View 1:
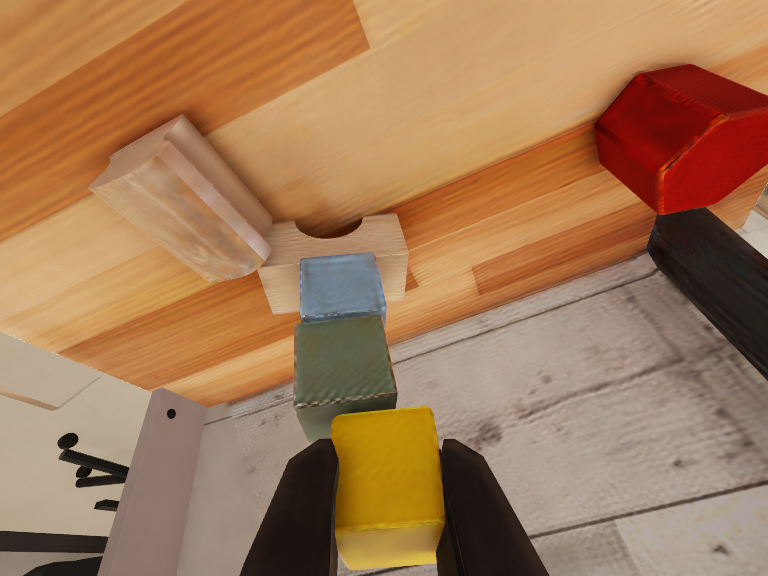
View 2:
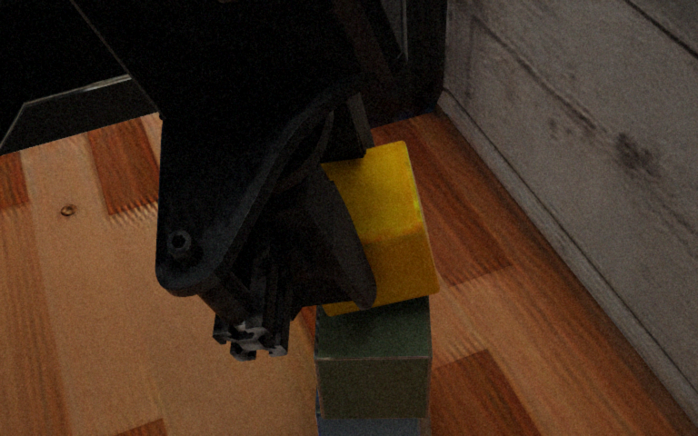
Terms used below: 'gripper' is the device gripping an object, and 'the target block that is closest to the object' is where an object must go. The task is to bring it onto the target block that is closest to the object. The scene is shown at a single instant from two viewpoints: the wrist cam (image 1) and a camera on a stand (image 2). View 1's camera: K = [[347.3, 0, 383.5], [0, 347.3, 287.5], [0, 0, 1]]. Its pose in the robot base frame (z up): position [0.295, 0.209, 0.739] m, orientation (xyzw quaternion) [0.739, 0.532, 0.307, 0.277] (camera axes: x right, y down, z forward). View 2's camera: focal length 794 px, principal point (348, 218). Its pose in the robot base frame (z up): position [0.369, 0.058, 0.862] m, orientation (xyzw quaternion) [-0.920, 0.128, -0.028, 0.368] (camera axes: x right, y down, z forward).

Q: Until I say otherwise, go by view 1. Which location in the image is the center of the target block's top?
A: (349, 420)

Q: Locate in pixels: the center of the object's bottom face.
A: (387, 435)

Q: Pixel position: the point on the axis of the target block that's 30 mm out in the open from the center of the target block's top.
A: (360, 536)

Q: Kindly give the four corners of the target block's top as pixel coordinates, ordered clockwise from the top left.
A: (292, 408), (398, 392), (394, 430), (307, 444)

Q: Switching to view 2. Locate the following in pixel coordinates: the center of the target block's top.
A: (372, 309)

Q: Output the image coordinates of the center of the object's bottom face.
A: (376, 261)

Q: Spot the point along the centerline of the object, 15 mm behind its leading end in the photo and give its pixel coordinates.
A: (365, 229)

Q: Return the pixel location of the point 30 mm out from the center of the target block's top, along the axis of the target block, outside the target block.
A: (369, 231)

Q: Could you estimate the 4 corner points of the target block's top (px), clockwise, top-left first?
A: (317, 265), (427, 264), (433, 358), (312, 359)

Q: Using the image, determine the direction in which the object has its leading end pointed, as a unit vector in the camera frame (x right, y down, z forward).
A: [0.22, 0.57, 0.79]

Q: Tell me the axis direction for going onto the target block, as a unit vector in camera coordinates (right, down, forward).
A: [0.04, 0.69, 0.73]

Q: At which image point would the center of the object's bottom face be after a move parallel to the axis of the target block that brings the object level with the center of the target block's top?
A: (377, 276)

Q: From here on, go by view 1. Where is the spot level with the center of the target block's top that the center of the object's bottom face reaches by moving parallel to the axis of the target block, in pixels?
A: (384, 417)

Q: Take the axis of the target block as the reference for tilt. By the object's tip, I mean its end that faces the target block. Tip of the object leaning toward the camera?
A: No

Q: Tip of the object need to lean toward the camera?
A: Yes

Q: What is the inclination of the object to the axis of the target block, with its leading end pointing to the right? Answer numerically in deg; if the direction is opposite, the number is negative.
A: 7

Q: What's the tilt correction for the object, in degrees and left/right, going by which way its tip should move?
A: 7° left

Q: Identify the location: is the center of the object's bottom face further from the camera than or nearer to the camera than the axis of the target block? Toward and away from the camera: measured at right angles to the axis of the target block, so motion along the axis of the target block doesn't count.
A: further

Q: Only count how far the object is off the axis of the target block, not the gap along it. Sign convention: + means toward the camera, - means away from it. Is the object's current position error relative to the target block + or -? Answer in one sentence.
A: The error is -.

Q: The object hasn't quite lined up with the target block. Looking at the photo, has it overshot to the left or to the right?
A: It has overshot to the right.

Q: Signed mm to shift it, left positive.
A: 11 mm

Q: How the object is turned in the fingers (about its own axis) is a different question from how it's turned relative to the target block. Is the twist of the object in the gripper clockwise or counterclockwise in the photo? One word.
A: counterclockwise

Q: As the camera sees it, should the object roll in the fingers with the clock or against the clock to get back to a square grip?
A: with the clock

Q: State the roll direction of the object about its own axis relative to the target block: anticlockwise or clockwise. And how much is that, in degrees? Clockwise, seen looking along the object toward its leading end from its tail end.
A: 7° anticlockwise

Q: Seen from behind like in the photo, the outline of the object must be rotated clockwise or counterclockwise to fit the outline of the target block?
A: clockwise

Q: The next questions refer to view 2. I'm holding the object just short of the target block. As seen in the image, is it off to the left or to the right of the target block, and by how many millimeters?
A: To the right, 2 mm

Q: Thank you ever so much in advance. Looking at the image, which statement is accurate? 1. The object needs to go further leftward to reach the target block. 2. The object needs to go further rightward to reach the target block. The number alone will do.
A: 1
